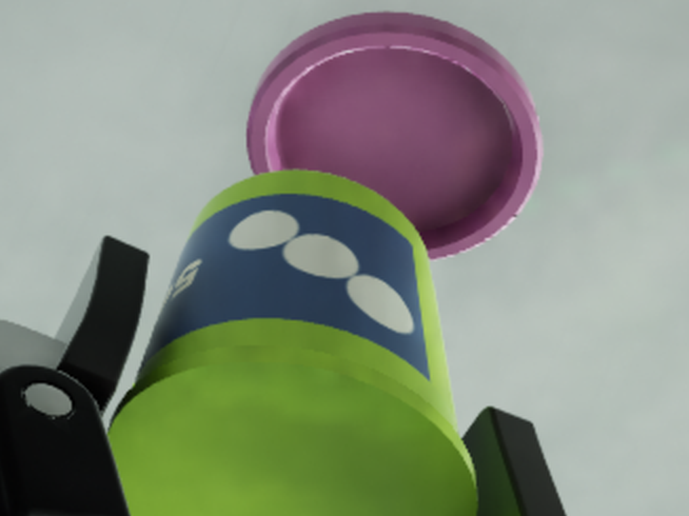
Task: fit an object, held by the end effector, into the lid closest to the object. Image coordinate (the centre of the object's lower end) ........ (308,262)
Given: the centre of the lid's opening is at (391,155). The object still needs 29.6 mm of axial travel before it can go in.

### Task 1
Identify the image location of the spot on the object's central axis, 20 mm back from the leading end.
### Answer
(294,348)

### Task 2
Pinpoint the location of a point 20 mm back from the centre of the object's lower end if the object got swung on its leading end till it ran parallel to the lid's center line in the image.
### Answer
(295,348)

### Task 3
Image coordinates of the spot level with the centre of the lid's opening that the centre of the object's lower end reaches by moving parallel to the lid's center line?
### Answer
(323,157)

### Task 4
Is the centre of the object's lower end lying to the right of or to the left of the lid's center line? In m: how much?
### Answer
0.0115 m left

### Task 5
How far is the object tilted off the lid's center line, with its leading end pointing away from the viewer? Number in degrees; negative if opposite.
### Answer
0

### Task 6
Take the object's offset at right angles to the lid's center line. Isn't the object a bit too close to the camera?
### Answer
No

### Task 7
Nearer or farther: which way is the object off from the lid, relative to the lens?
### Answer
Farther
